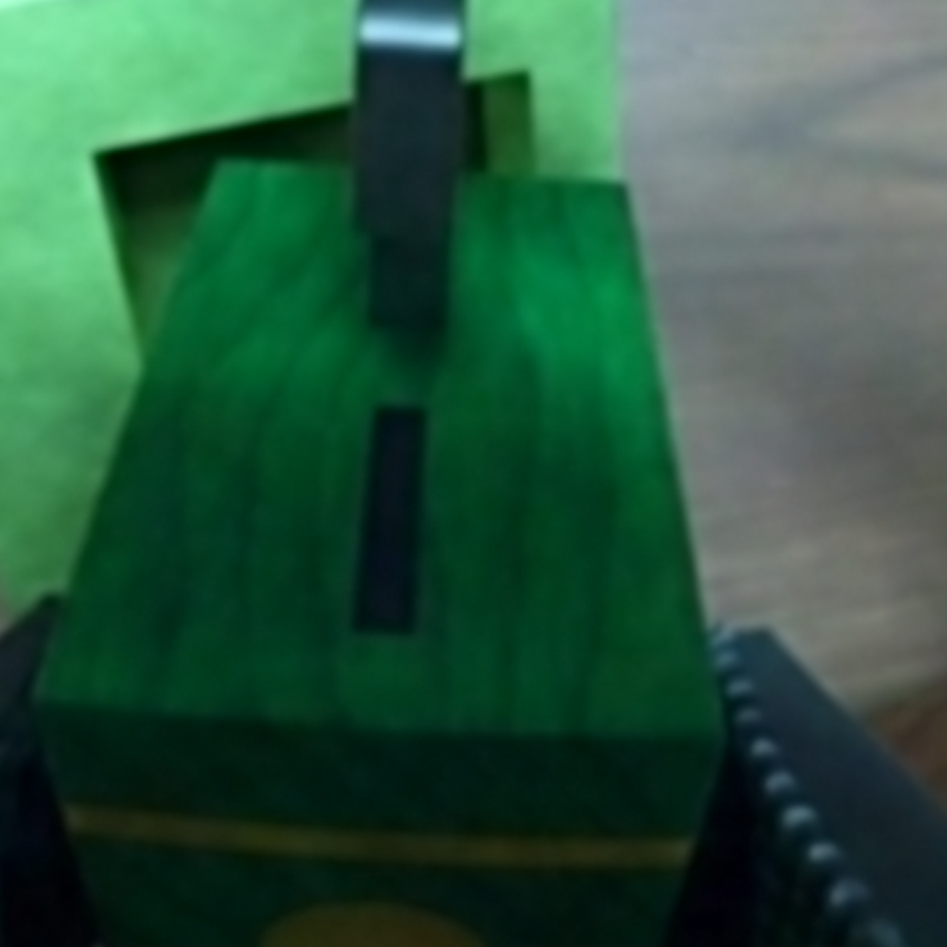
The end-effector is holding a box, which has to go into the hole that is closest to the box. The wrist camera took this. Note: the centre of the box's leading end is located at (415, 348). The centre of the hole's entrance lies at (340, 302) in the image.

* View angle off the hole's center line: 36 degrees
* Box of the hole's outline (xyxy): [89, 68, 546, 501]

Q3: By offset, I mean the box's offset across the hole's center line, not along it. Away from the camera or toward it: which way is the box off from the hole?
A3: away

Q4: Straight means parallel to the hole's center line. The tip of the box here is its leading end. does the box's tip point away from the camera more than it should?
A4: yes

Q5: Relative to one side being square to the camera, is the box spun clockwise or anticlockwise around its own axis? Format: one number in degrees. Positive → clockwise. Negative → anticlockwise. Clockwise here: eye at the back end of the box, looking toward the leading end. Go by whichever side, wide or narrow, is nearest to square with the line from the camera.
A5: -2

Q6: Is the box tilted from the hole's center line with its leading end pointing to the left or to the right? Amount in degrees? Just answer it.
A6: Right, 15 degrees

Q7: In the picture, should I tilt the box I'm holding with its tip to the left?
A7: Yes
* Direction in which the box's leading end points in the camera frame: [-0.01, -0.46, 0.89]
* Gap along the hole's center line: 7.2 mm

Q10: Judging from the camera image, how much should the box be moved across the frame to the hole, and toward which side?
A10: 4.6 mm toward the left

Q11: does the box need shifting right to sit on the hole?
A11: no

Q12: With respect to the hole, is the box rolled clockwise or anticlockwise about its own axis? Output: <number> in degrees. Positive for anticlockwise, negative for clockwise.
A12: -7

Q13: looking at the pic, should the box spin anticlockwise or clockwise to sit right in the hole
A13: anticlockwise
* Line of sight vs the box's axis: 35 degrees
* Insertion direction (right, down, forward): [-0.28, -0.48, 0.83]
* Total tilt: 16 degrees
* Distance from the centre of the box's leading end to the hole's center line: 5.0 mm
